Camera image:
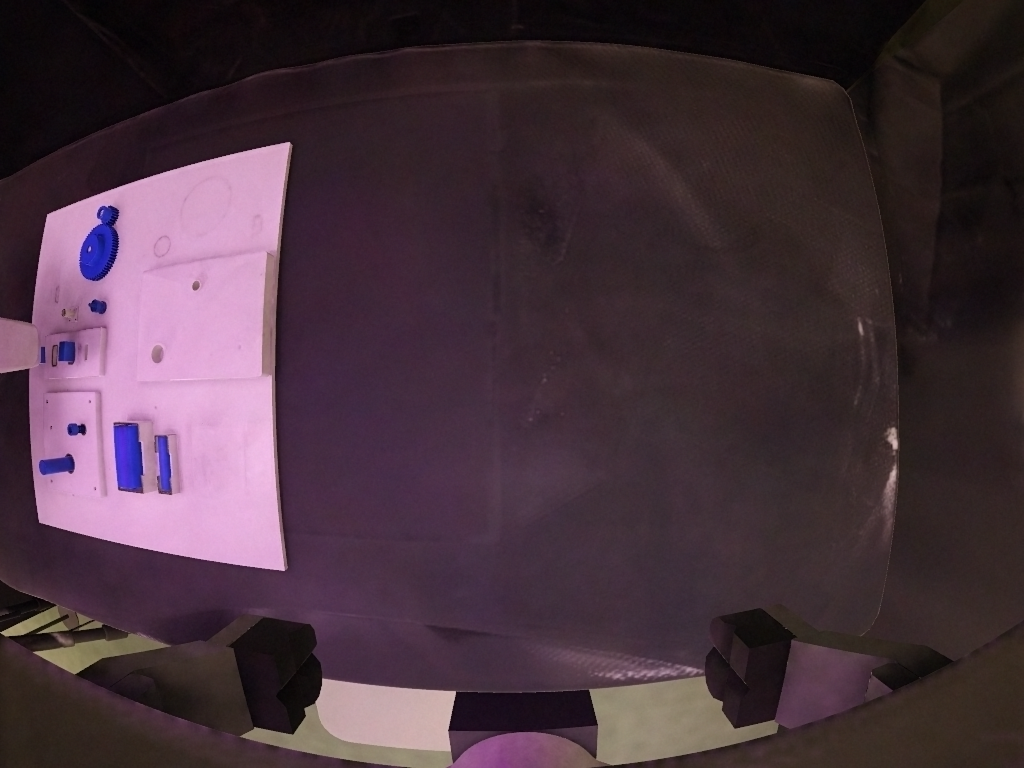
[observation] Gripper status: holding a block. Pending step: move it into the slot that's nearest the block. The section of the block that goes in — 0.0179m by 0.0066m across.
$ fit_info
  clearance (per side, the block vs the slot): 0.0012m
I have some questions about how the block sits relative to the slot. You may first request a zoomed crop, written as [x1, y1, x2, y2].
[0, 300, 100, 400]
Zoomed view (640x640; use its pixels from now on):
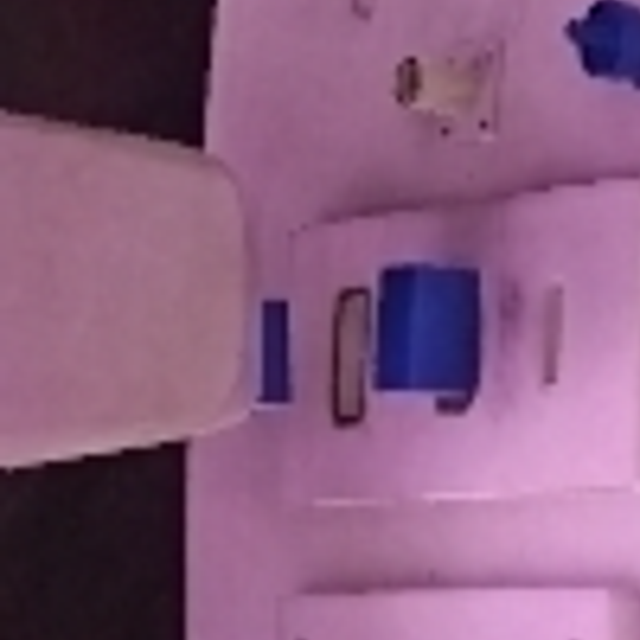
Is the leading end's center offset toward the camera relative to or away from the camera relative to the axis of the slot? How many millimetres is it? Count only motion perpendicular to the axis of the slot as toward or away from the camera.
Hard to tell from this view: somewhere between 6.0 mm toward and 4.0 mm away. I'd look again from closer, or from another side.
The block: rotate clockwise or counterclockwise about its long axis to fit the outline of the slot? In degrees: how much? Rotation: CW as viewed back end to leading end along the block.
Unclear from this view: somewhere between 10 degrees clockwise and 19 degrees counterclockwise. I'd look again from closer, or from another side.
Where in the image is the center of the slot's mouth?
(349, 356)
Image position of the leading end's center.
(281, 352)
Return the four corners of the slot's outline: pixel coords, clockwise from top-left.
(339, 298), (365, 295), (360, 415), (335, 417)
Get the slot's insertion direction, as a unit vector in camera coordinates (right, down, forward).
[0.01, 0.02, 1.00]
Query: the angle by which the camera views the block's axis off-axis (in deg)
57
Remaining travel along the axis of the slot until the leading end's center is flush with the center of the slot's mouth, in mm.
16.5 mm
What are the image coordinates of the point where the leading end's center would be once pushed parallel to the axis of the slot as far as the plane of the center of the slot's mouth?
(349, 359)
